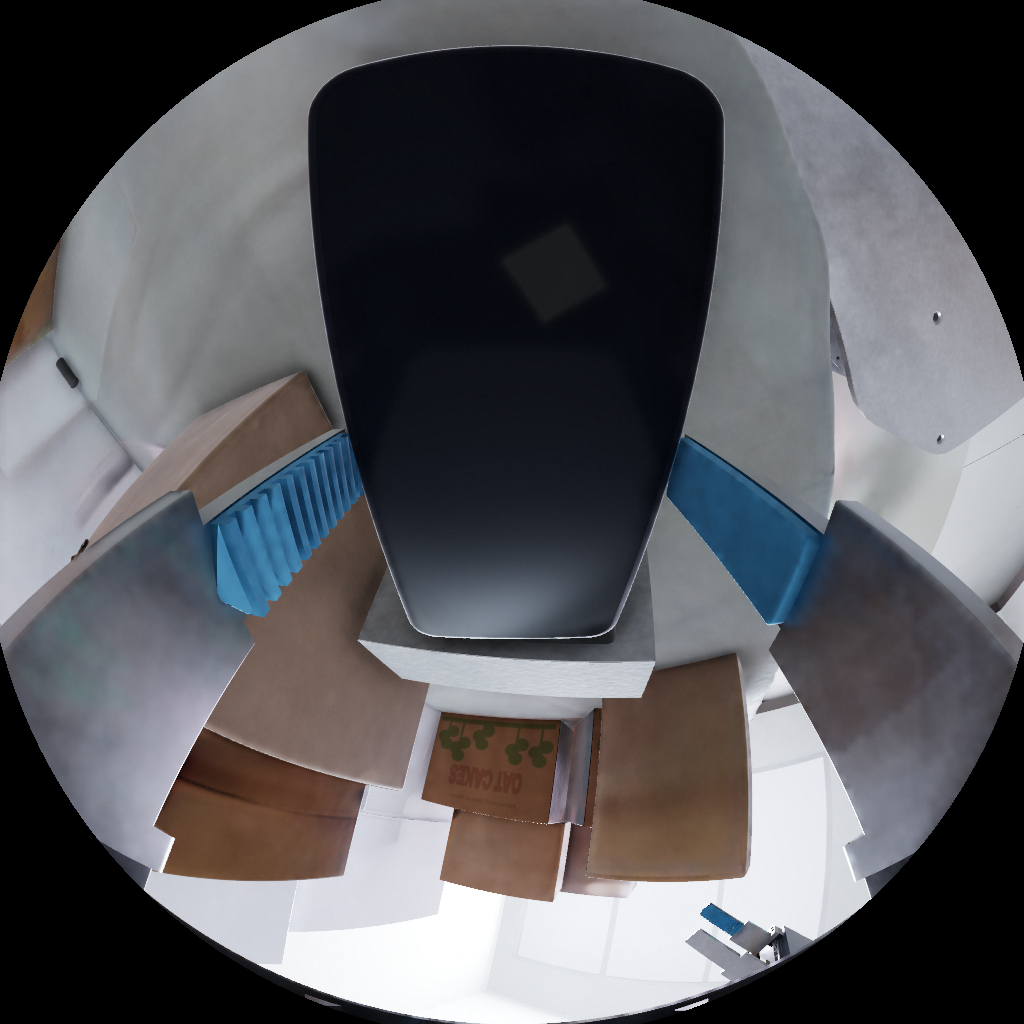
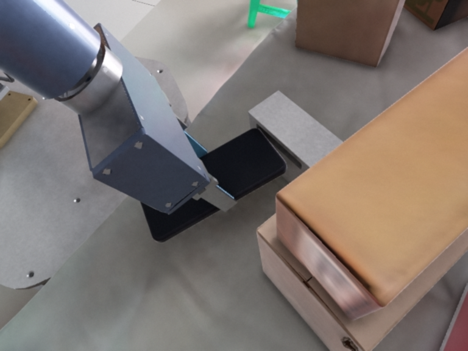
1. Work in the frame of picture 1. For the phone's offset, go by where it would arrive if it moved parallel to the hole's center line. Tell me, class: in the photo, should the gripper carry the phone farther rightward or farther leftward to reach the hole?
It should carry it farther rightward.

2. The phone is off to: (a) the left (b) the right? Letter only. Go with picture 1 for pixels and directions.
a

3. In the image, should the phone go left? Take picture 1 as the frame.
No

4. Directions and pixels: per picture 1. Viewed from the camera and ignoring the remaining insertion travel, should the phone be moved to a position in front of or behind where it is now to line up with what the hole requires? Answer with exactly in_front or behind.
behind

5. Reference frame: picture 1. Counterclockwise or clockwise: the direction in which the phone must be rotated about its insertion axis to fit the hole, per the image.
clockwise

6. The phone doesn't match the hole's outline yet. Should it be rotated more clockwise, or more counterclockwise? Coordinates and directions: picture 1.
It should be rotated more clockwise.

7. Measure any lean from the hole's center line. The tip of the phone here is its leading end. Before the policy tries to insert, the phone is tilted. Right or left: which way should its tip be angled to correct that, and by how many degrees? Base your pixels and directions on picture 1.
Right, 12 degrees
